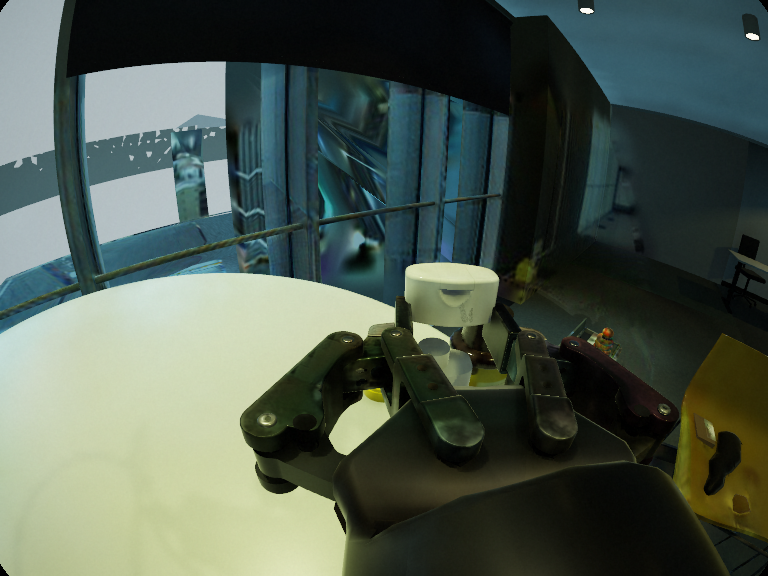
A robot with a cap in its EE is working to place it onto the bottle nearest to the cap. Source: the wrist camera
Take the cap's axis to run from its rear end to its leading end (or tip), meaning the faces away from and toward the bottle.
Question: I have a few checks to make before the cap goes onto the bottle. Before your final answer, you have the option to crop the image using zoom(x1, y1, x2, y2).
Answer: zoom(360, 240, 510, 390)
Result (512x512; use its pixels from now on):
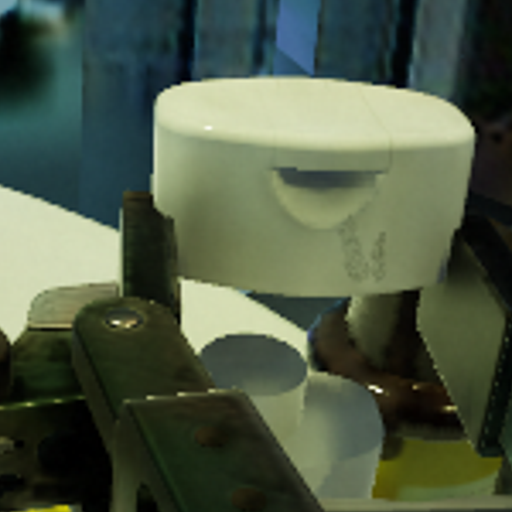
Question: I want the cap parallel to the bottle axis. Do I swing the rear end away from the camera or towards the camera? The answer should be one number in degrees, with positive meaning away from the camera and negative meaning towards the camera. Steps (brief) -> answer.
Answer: If it were straight, the cap would be seen about 62° from end-on
It's seen about 65° from end-on
Its rear end leans 65 - 62 = 3° away from the camera, so its leading end points towards the camera
Answer: -3
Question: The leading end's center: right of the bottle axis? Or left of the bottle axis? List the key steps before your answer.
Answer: Leading end at [301, 252], bottle at [252, 362]
Gap along the axis ≈ 21.1 mm
Pushed straight on, it lands at [287, 366]
Its miss has a component of 35.4 px right
Scale that way ≈ 6.17 px/mm
Offset = 35.4 / 6.17 = 5.7 mm
Answer: Right
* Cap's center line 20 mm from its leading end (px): [314, 127]
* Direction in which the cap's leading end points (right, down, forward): [-0.02, 0.93, 0.36]
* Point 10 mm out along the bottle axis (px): [258, 310]
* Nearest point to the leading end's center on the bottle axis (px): [264, 248]
